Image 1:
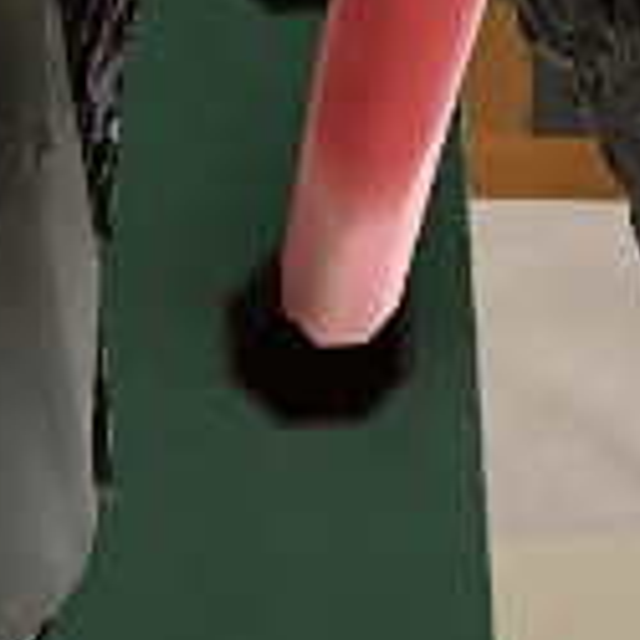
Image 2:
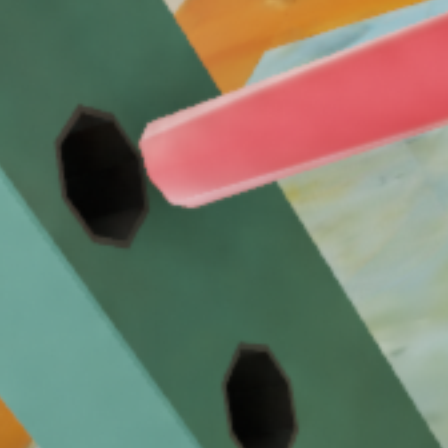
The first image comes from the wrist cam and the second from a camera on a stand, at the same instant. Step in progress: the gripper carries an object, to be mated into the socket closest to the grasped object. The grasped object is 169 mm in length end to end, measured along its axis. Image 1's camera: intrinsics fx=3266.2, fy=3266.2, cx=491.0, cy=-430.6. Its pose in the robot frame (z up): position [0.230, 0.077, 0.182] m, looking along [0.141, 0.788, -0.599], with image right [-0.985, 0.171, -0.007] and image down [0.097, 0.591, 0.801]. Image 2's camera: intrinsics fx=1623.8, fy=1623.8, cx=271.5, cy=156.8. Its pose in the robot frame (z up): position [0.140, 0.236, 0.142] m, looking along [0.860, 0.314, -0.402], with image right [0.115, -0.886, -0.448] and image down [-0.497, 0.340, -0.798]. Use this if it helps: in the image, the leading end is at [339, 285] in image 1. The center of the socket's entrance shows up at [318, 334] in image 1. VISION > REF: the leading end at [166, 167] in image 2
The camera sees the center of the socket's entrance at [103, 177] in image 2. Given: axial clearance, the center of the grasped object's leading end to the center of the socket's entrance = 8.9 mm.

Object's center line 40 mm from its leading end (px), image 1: [347, 82]
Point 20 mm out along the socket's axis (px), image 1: [320, 220]
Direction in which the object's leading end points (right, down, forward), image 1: [-0.05, 0.51, 0.86]
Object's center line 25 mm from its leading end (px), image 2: [368, 87]
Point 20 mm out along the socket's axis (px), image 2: [262, 133]
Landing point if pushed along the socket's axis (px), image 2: [98, 185]
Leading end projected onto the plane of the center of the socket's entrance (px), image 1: [338, 335]

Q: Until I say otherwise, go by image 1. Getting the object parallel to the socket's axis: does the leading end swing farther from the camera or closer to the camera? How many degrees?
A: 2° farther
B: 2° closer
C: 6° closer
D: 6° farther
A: C

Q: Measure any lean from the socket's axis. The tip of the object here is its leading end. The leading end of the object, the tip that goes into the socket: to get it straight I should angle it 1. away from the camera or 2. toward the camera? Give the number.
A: 2

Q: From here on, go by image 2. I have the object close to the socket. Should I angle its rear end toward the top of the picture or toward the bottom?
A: Bottom

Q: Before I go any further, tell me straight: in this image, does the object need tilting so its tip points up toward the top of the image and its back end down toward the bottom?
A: Yes

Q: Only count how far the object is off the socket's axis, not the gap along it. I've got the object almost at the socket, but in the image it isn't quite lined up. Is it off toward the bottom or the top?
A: bottom

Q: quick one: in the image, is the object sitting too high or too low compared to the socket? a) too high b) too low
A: b
